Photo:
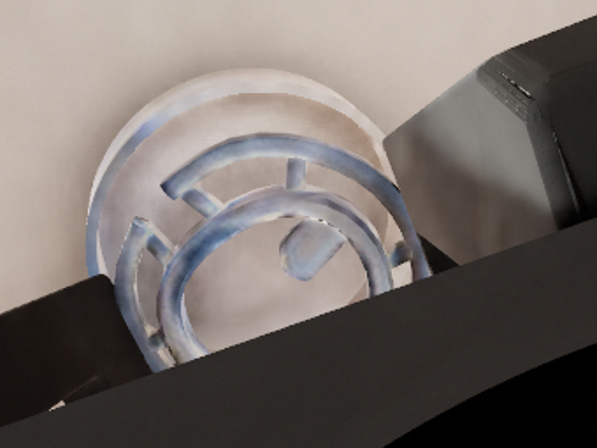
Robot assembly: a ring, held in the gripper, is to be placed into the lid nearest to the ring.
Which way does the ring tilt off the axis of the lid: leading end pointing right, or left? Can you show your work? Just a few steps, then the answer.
Leading end at (269, 287)
10 mm back along its center line: (269, 330)
If it were straight, that would be at (285, 328)
The difference has a component of 15.2 px left
At about 8.96 px/mm, that's 15.2 / 8.96 = 1.7 mm
Its tail end leans asin(1.7 / 10) = 10° that way, so its leading end points right
Answer: Right
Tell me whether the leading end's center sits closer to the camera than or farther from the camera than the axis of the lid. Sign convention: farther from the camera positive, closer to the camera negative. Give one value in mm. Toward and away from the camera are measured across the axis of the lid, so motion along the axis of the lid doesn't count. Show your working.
Leading end at (269, 287), lid at (256, 244)
Gap along the axis ≈ 17.3 mm
Pushed straight in, it lands at (246, 229)
Its miss has a component of 17.3 px closer to the camera
Scale that way ≈ 6.34 px/mm
Offset = 17.3 / 6.34 = 2.7 mm
Answer: -2.7
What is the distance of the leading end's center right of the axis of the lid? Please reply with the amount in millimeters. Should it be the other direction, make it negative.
-0.5
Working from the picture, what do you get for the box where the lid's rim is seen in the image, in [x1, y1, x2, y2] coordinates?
[96, 92, 404, 378]
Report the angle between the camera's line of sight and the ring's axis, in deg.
28 degrees
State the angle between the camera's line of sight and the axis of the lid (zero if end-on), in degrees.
27 degrees
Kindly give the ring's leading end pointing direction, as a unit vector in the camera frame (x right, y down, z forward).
[-0.01, -0.39, 0.92]
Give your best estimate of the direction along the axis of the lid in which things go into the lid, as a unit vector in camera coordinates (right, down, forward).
[-0.19, -0.38, 0.91]
